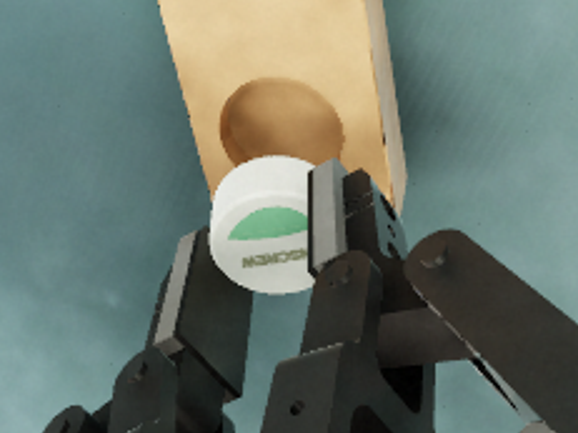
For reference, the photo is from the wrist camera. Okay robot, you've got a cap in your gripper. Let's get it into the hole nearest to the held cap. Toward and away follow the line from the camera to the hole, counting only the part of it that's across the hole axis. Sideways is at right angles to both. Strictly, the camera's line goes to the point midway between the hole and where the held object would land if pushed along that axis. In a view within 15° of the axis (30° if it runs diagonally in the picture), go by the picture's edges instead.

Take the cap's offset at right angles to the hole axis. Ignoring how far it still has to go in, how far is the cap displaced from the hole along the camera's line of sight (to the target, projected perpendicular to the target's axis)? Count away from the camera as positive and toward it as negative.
+8 mm

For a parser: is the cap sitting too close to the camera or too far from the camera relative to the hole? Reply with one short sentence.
It is too far from the camera.

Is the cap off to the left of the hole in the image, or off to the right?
It's off to the right.

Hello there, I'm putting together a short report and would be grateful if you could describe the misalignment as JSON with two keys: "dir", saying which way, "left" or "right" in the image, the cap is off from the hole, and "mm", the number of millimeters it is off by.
{"dir": "right", "mm": 7}

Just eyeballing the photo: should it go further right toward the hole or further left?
It should go further left.

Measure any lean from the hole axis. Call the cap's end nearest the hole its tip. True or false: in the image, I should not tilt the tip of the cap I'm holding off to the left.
True
